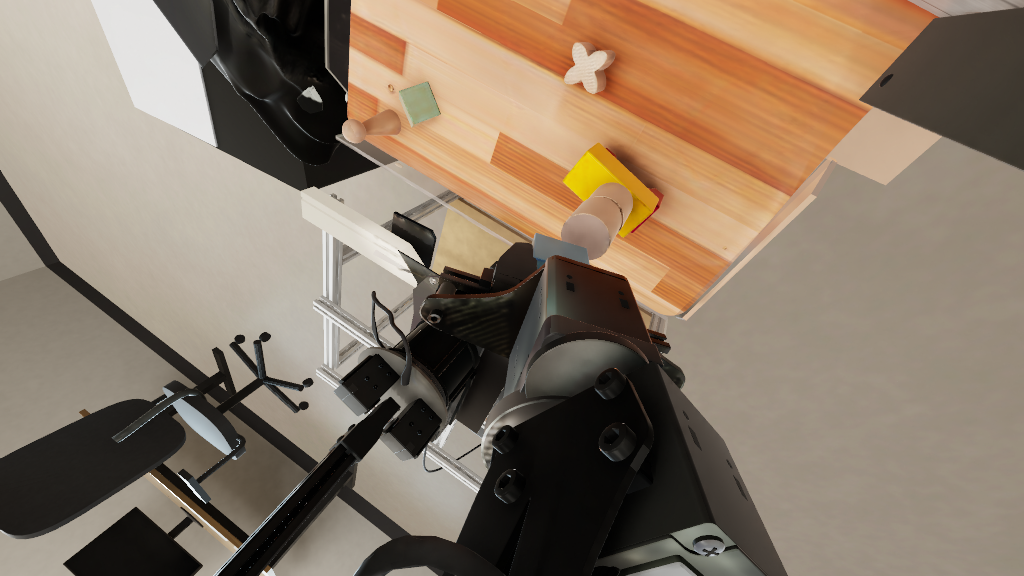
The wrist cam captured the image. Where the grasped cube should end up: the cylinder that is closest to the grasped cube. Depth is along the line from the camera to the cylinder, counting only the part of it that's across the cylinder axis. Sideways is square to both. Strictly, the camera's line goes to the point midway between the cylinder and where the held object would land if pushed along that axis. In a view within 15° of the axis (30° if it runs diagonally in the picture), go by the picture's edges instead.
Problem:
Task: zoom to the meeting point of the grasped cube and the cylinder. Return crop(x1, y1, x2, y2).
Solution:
crop(510, 200, 670, 360)
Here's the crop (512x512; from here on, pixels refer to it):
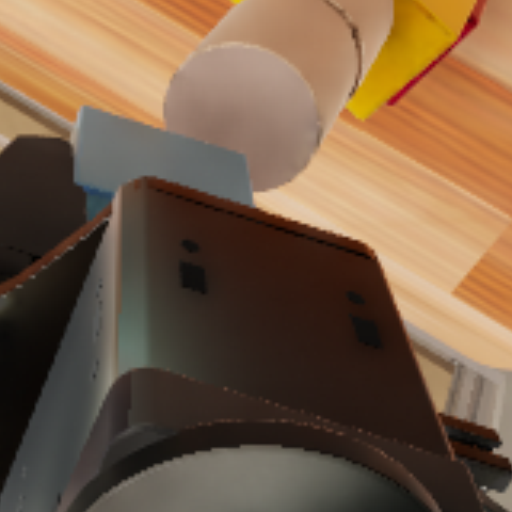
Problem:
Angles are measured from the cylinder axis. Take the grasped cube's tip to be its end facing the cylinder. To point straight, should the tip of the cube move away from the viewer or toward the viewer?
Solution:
toward
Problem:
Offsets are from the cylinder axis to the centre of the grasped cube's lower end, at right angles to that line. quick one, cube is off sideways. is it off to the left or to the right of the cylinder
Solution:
to the left
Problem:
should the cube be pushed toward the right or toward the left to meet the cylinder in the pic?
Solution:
toward the right
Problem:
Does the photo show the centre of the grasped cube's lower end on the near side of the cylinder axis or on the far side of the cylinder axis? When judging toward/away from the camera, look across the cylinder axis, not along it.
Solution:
Far side
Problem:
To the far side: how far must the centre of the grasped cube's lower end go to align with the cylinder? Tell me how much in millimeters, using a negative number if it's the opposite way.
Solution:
-12
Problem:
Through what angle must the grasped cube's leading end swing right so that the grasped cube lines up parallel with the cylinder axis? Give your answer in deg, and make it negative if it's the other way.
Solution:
17
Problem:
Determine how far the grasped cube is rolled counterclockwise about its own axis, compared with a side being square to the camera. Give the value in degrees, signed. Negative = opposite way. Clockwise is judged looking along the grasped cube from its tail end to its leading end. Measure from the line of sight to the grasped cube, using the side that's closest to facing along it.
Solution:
-19
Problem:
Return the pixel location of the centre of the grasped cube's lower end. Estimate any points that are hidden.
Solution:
(134, 203)
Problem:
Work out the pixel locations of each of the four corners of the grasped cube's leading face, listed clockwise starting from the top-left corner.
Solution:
(81, 101), (247, 153), (182, 297), (28, 250)
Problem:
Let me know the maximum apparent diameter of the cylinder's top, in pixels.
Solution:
165 px
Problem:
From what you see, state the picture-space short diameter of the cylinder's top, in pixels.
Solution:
145 px
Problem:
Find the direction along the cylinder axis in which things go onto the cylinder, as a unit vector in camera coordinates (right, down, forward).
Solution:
[0.44, -0.50, 0.75]
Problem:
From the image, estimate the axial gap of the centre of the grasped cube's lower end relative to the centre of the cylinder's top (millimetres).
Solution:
22 mm
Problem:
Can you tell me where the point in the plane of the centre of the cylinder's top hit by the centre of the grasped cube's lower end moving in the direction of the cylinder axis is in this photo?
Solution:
(176, 150)
